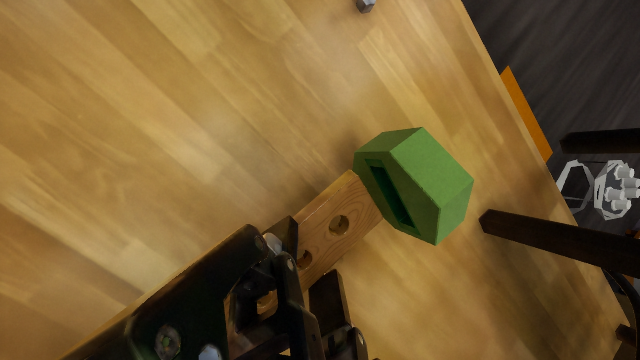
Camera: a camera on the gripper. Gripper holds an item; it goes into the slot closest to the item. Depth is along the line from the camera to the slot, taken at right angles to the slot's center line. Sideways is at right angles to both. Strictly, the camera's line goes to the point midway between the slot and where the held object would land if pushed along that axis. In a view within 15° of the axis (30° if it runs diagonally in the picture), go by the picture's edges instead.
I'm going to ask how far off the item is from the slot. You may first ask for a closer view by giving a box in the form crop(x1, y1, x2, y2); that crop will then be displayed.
crop(190, 20, 530, 360)
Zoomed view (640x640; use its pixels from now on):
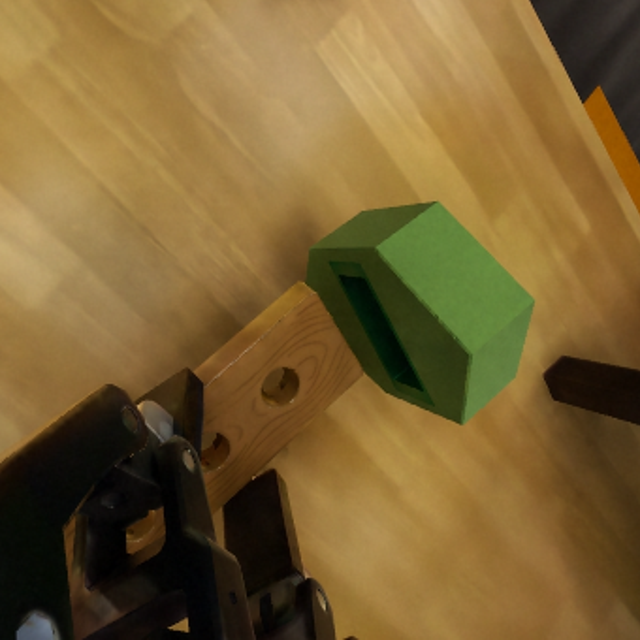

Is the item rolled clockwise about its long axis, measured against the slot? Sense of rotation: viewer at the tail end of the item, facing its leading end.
Yes

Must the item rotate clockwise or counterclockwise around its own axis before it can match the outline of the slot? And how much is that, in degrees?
13° counterclockwise

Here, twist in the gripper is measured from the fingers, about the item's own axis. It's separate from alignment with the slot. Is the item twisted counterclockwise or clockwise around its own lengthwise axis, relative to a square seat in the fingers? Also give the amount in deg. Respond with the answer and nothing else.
9° clockwise

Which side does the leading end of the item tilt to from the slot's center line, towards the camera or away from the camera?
Towards

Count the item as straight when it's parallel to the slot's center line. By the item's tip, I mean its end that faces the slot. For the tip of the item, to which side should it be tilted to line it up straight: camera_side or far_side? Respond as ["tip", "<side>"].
["tip", "far_side"]

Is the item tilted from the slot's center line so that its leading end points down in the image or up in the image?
Up

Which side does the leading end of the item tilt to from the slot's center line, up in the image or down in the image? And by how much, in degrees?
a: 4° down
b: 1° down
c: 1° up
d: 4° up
d
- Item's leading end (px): [336, 325]
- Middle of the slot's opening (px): [381, 333]
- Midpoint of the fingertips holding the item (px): [213, 438]
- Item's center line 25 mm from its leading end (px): [281, 374]
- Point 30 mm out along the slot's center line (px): [315, 385]
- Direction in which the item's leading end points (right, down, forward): [0.75, -0.64, 0.16]
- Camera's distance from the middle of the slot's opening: 17.5 cm
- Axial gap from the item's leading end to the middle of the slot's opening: 11.3 mm
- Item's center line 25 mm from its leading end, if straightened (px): [279, 369]
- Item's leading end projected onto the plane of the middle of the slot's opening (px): [360, 307]
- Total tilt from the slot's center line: 7°
